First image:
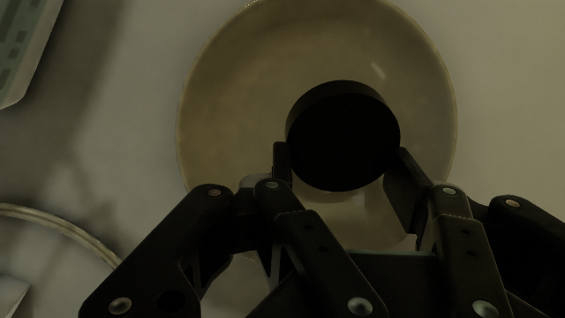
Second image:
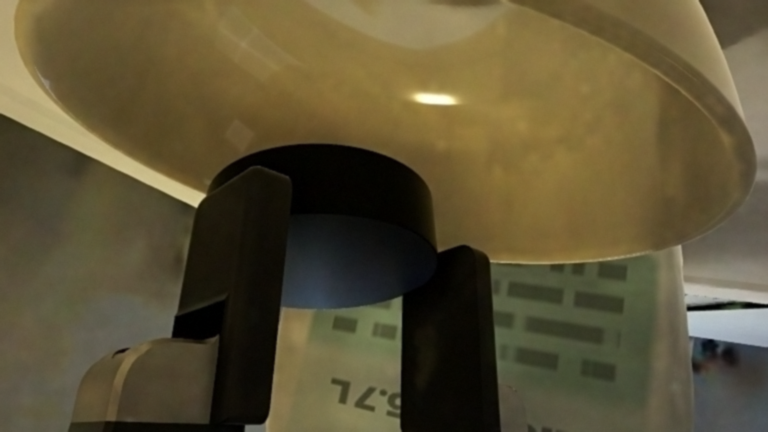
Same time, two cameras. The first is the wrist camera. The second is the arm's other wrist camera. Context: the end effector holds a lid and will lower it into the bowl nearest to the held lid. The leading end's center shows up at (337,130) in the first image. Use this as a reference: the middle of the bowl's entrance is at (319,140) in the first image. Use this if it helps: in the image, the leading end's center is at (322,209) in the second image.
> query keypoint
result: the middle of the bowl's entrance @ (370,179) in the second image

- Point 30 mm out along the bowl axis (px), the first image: (331,152)
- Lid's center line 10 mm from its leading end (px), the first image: (341,141)
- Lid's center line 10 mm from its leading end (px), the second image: (321,250)
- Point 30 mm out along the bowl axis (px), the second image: (340,312)
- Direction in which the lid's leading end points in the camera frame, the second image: [-0.04, -0.87, 0.49]
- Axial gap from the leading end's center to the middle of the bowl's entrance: 9 mm
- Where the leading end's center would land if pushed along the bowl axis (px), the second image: (330,172)
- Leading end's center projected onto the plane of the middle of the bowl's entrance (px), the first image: (333,127)
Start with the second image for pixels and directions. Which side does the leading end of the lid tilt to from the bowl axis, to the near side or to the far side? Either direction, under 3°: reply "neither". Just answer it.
Far side
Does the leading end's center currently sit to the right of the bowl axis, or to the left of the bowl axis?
Left
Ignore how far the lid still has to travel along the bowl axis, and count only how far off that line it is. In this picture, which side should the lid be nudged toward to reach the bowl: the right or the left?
It should be nudged toward the right.
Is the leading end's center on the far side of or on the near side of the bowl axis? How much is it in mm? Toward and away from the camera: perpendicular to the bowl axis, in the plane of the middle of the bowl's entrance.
Far side, 2 mm
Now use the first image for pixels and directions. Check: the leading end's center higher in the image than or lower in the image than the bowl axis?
Higher
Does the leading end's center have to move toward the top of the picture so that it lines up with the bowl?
No
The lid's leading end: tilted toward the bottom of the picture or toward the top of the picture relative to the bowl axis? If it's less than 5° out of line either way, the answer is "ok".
Up
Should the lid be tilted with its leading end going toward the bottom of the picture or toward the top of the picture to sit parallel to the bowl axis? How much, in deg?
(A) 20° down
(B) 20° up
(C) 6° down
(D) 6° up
A
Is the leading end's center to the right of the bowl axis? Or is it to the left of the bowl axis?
Right
